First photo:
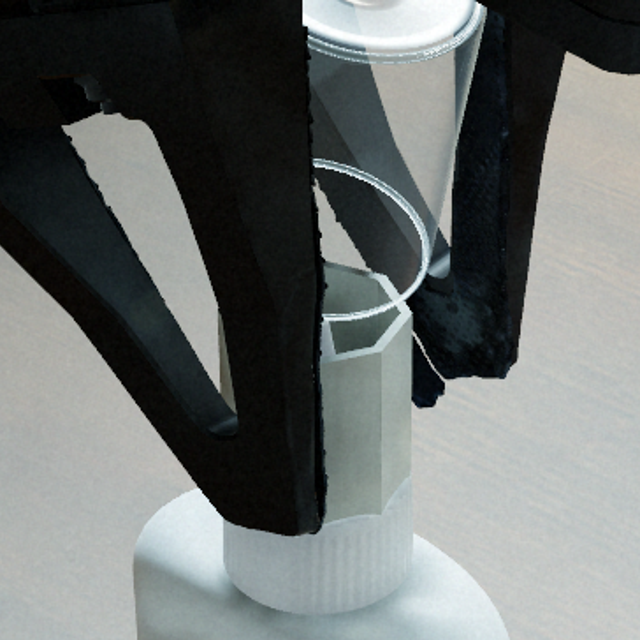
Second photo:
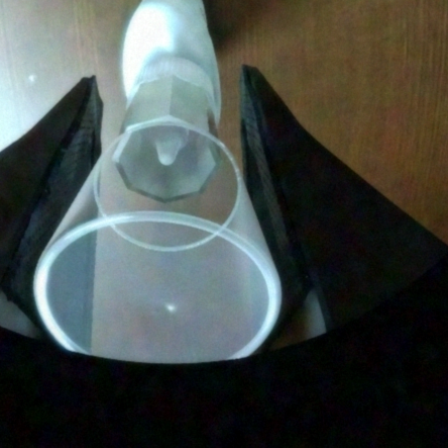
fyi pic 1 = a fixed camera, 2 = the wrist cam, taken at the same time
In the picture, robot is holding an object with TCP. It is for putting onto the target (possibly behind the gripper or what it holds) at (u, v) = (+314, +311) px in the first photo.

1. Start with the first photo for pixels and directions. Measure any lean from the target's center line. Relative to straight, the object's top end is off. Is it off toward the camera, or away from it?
toward

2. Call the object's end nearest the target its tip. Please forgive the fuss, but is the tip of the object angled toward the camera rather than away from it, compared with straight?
No

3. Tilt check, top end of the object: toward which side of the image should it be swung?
Left

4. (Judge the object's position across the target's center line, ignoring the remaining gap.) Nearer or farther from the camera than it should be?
nearer

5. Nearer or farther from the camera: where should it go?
farther
